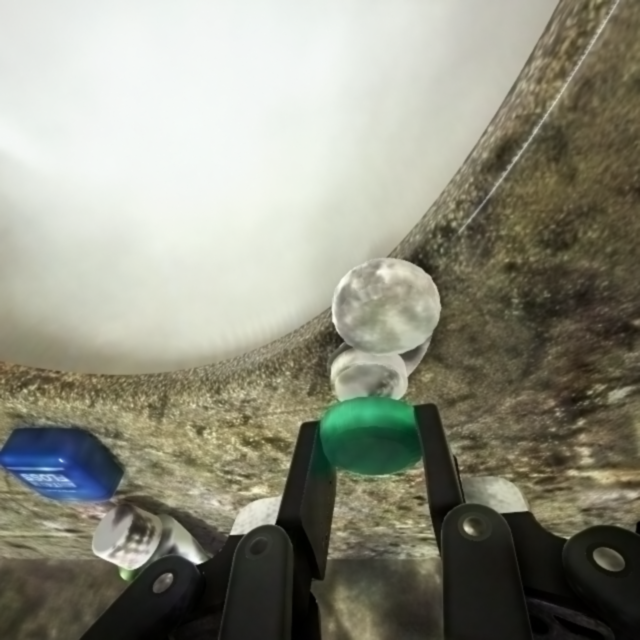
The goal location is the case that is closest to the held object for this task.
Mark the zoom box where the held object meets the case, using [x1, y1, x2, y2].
[280, 310, 440, 470]
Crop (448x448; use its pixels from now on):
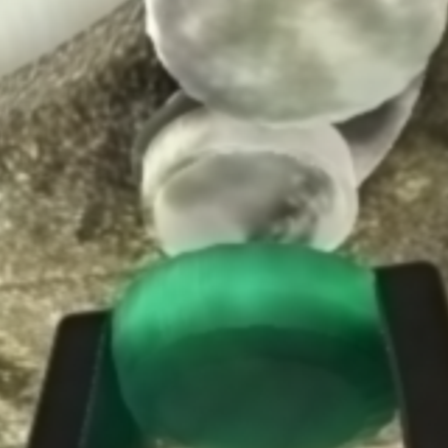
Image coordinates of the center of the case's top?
(249, 215)
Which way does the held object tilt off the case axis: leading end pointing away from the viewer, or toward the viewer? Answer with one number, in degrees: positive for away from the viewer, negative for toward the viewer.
0
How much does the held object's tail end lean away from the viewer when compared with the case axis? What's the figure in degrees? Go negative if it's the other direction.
0
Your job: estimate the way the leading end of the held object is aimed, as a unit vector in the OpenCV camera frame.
[0.06, -0.67, 0.74]
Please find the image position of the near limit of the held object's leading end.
(250, 238)
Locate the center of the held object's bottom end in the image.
(256, 326)
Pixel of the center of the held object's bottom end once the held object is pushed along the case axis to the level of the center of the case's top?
(247, 197)
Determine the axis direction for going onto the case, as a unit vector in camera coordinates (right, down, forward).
[0.04, -0.67, 0.74]
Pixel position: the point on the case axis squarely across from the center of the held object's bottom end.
(258, 343)
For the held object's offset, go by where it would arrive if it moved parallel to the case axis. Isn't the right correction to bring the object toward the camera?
No
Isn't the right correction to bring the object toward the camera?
No
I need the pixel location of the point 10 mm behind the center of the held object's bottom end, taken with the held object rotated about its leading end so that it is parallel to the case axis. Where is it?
(262, 411)
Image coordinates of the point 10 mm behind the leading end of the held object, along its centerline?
(260, 411)
